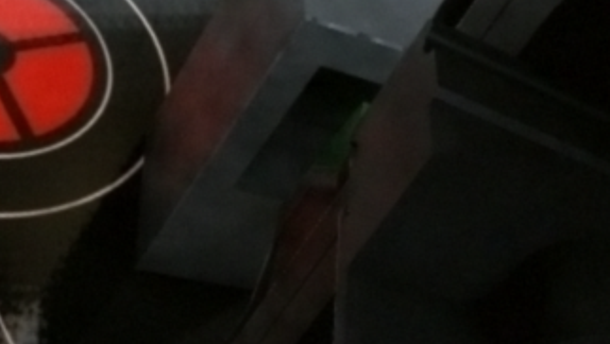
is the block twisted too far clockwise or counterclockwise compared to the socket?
counterclockwise
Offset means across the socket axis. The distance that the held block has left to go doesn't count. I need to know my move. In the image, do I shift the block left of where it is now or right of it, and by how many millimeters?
Left of it, 7.6 mm
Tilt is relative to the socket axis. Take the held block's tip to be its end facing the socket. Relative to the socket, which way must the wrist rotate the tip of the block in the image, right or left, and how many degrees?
Left, 11 degrees
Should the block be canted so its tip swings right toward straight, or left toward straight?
Left
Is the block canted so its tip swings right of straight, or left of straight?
Right
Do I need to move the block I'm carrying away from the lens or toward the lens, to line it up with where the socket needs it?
I need to move it toward the lens.
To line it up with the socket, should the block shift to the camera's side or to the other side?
the camera's side
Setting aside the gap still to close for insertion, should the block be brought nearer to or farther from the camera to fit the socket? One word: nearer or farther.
nearer
